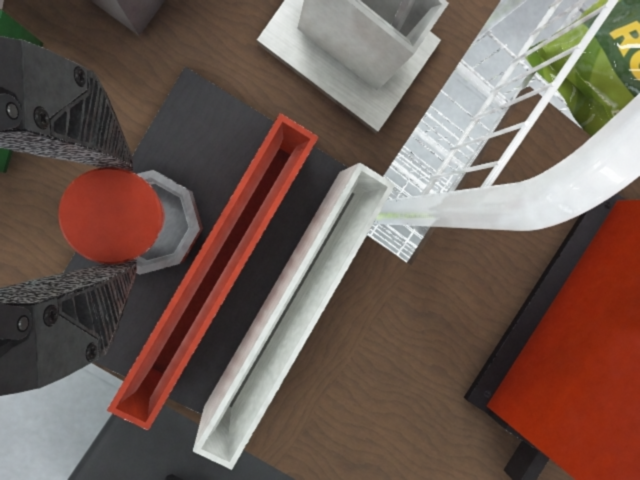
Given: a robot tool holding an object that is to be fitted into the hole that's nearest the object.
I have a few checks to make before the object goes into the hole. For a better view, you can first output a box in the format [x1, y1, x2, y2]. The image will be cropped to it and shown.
[60, 120, 260, 320]
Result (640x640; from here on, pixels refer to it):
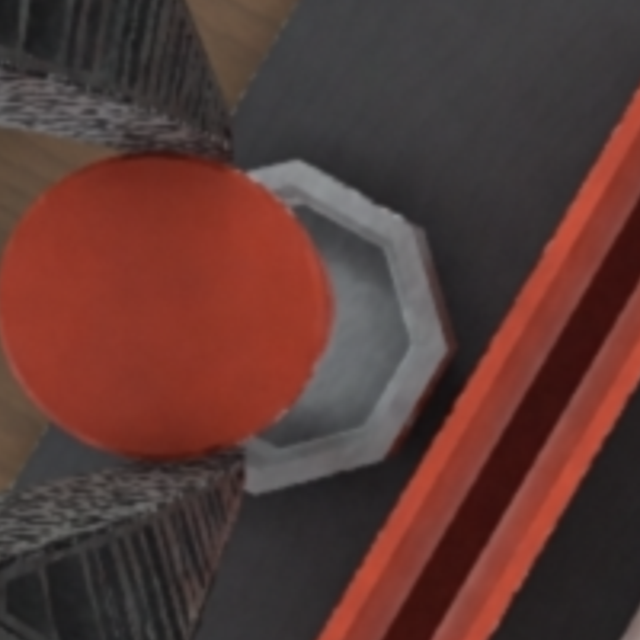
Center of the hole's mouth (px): x=276, y=327
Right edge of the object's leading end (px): x=336, y=305
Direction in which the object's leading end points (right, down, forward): [-0.17, -0.06, 0.98]

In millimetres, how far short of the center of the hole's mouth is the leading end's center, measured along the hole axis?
Unclear when looking along the axis: about 14 to 42 mm. A side view would help.
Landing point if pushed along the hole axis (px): x=273, y=304

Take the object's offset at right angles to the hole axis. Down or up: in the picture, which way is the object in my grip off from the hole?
up

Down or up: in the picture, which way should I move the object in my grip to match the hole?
down
